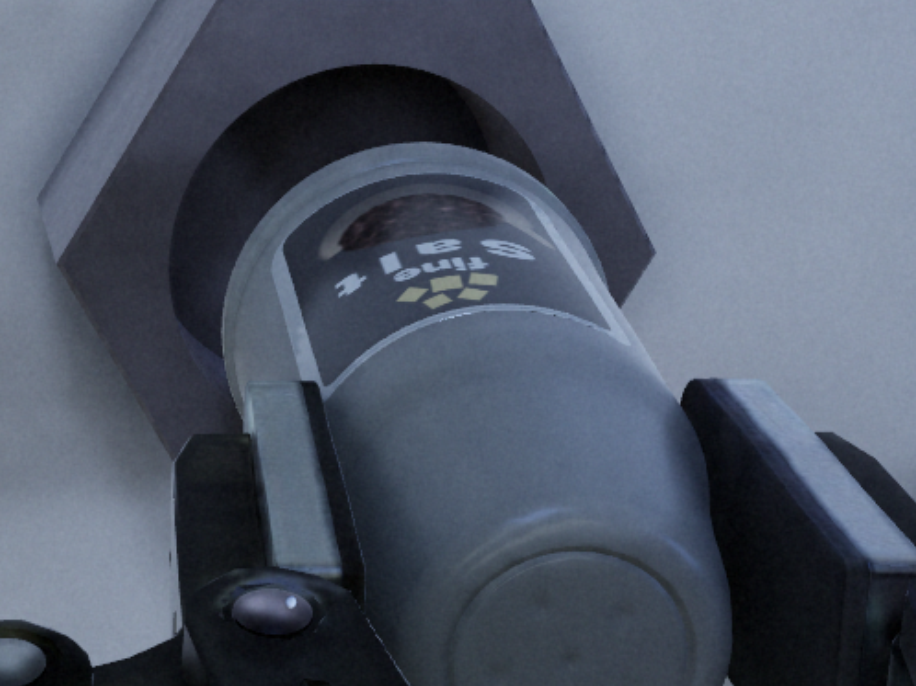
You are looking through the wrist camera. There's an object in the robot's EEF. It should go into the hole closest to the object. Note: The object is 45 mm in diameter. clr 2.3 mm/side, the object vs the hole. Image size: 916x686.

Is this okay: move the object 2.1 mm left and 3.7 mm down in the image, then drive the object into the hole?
No. That move goes the wrong way. Tilt the object's tail end 6° right and 3° up in the image, pivoting on its leading end. Shift the object 2.1 mm left and 3.7 mm up in the image. Then guide it straight in.
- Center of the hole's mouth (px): [365, 259]
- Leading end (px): [411, 322]
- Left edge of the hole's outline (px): [168, 268]
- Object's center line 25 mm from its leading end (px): [452, 412]
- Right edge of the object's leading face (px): [600, 320]
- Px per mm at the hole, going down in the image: 7.7
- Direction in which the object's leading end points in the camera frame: [-0.04, -0.23, 0.97]
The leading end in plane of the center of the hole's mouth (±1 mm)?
No
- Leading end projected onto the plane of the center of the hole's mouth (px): [380, 287]
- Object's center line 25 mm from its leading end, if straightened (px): [479, 399]
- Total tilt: 7°
